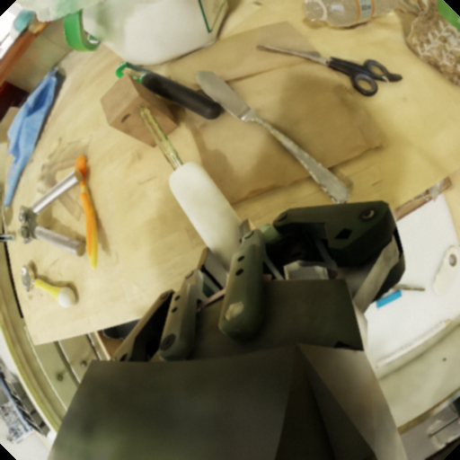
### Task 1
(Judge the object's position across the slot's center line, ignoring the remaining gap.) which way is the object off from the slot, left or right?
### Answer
right
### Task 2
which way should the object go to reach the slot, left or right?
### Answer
left
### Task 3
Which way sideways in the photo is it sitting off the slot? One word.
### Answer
right
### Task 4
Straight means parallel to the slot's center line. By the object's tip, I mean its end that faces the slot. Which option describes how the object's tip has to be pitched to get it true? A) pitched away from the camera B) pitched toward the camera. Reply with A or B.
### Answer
A
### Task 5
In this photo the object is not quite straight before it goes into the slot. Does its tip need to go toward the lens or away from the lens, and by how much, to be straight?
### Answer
Away from the lens, 11°
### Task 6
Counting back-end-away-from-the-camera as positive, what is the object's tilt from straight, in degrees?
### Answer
11 degrees
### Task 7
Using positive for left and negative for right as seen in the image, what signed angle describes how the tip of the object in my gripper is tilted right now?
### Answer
4°
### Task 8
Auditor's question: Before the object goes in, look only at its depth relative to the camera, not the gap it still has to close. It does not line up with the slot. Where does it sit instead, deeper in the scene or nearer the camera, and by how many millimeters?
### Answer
Nearer the camera, 8 mm
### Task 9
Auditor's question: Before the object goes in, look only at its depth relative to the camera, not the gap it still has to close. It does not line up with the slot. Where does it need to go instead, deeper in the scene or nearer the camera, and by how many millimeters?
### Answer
Deeper in the scene, 8 mm
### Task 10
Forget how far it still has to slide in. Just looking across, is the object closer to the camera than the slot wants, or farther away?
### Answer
closer
